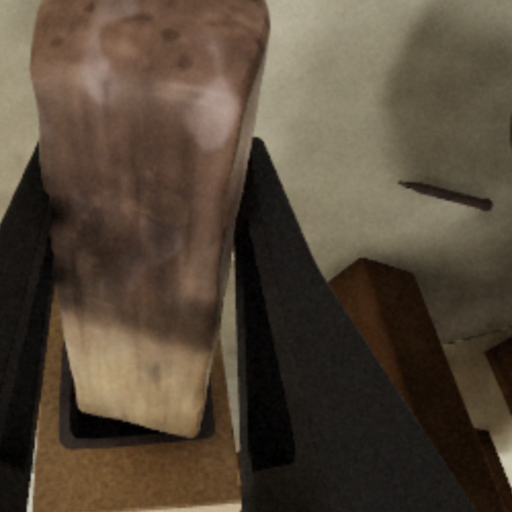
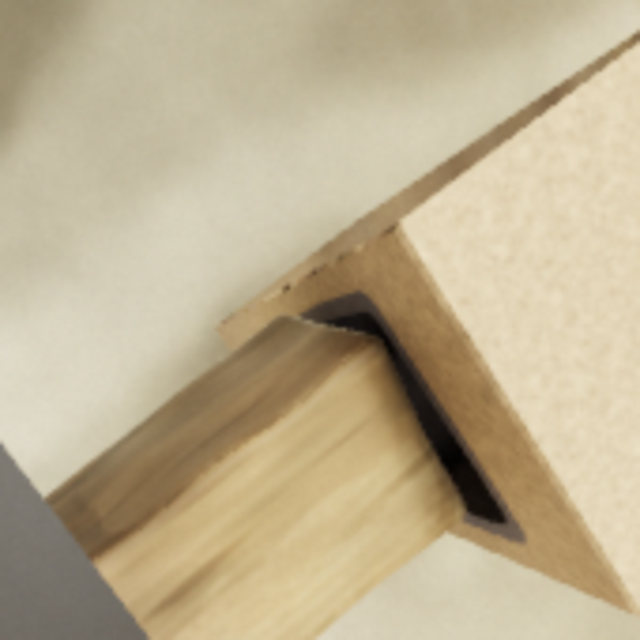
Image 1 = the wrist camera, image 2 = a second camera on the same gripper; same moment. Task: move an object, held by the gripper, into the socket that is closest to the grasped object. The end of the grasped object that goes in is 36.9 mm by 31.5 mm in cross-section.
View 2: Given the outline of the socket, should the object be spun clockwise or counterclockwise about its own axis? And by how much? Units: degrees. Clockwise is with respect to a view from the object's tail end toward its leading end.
counterclockwise, 18 deg
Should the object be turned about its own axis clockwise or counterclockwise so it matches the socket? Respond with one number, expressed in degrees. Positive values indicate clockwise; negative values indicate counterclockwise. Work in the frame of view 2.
-18
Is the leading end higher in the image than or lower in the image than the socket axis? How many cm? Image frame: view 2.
higher, 0.37 cm
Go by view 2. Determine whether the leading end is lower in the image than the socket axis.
no
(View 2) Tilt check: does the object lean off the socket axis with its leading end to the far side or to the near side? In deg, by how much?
far side, 3 deg
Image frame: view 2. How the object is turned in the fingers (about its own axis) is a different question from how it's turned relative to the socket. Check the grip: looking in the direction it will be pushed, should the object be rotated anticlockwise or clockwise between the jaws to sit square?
It should be rotated anticlockwise between the jaws.
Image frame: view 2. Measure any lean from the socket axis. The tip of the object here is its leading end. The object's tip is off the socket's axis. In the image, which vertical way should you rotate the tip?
Down
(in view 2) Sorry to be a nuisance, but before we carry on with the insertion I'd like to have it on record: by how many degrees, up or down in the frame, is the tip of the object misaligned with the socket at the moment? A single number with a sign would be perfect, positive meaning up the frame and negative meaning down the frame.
+2°
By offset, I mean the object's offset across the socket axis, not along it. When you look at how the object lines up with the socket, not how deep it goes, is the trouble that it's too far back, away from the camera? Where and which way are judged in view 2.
No
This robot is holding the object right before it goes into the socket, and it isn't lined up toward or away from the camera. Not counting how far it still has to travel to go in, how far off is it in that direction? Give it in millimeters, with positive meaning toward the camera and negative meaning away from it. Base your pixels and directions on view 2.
+1.2 mm
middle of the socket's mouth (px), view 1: (135, 378)
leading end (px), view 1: (148, 374)
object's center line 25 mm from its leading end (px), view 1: (148, 339)
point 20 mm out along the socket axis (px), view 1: (136, 346)
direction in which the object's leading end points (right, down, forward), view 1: [-0.04, 0.68, 0.73]
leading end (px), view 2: (375, 406)
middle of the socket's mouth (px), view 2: (398, 417)
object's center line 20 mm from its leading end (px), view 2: (280, 482)
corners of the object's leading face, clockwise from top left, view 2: (283, 305), (385, 331), (476, 516), (369, 457)
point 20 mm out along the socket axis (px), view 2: (300, 490)
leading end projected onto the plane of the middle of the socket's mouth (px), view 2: (386, 398)
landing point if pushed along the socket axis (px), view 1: (148, 378)
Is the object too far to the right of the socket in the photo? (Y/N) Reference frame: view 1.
Y
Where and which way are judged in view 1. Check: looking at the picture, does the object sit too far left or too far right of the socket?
Too far right
